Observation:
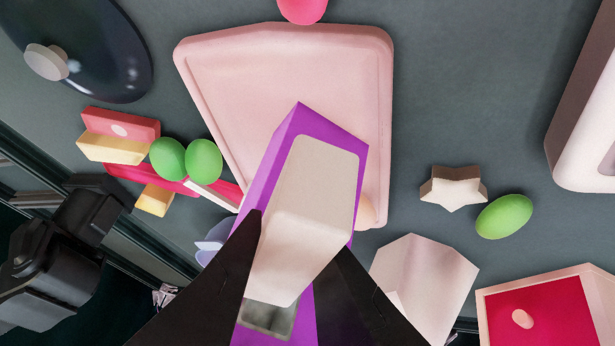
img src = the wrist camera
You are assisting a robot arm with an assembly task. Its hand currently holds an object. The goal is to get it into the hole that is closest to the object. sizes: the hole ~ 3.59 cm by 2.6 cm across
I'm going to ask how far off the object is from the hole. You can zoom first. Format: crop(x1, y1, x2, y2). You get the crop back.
crop(100, 16, 430, 346)
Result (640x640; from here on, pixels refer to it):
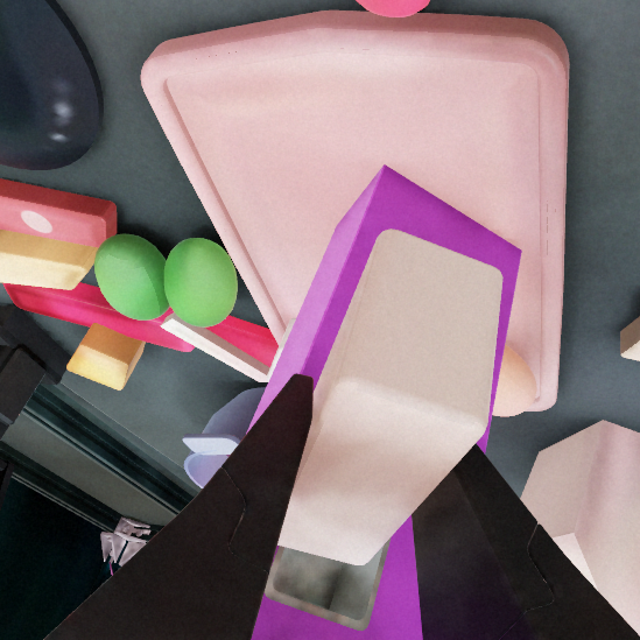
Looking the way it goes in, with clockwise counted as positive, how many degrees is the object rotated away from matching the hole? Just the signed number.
-3
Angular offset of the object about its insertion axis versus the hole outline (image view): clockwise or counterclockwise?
counterclockwise
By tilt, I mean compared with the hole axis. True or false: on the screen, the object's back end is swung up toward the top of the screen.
True
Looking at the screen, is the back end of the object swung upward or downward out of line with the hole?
upward
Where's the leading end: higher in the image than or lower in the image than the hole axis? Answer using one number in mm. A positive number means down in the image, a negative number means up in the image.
-11.2
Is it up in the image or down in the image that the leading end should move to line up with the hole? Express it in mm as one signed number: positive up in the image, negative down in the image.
-11.2
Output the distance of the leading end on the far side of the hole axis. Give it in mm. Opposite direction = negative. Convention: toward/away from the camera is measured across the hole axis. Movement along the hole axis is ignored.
-6.1
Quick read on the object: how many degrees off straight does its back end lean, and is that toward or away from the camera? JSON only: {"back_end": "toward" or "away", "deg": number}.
{"back_end": "toward", "deg": 6}
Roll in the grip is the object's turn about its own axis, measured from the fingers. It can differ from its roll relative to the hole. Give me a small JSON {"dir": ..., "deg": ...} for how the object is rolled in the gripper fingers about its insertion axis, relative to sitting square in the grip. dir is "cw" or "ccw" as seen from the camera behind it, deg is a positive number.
{"dir": "cw", "deg": 7}
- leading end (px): (332, 488)
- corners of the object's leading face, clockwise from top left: (306, 414), (389, 440), (363, 571), (267, 544)
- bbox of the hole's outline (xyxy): [270, 454, 397, 625]
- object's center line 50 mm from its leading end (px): (395, 386)
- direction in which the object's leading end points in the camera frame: [-0.31, 0.58, 0.75]
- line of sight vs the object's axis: 25 degrees
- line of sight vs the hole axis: 26 degrees
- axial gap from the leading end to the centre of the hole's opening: 19.0 mm
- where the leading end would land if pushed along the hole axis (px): (303, 504)
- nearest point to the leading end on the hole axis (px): (372, 522)
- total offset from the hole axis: 12.7 mm
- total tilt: 13 degrees
